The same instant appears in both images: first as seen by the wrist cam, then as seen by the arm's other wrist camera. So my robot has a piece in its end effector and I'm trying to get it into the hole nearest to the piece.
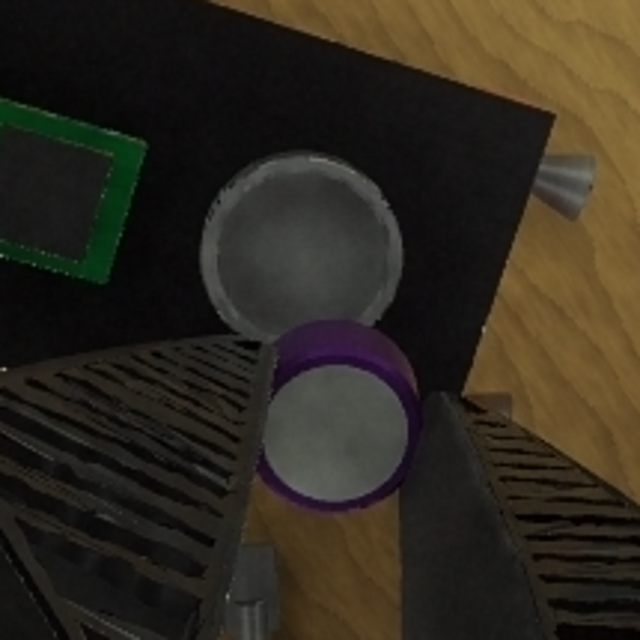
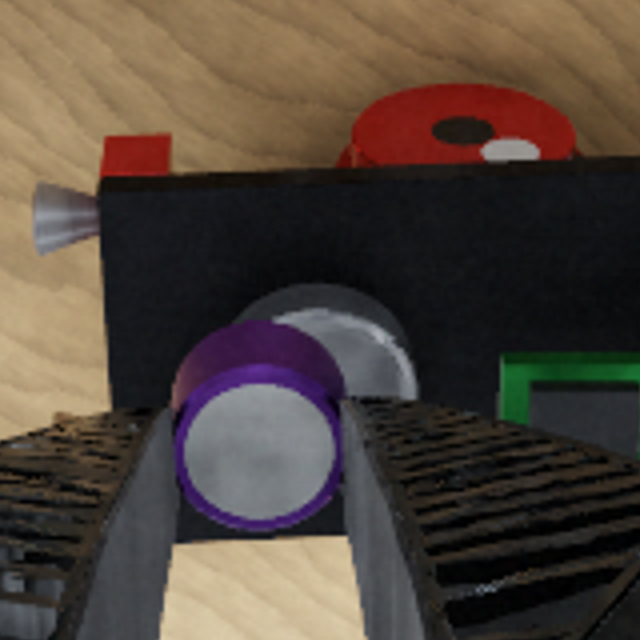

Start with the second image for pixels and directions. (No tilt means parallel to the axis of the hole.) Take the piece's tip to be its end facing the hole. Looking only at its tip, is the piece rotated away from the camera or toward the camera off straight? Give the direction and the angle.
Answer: Away from the camera, 5.1°
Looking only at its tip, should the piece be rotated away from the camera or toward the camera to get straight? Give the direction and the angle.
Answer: Toward the camera, 5.1°
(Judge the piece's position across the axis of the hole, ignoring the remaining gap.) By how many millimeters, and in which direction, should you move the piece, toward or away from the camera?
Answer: 11.0 mm away from the camera
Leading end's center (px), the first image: (332, 398)
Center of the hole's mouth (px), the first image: (302, 258)
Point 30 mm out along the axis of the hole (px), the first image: (311, 318)
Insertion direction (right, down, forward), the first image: [-0.10, -0.21, 0.97]
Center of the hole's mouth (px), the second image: (316, 399)
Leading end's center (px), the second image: (259, 397)
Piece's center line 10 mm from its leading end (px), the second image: (259, 452)
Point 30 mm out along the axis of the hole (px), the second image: (330, 588)
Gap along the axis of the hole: 14.6 mm
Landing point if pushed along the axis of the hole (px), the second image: (258, 317)
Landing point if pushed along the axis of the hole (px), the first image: (326, 362)
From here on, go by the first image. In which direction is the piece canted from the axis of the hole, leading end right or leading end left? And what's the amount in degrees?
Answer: 1.2° right
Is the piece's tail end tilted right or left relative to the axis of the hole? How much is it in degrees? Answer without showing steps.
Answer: 1.2° left
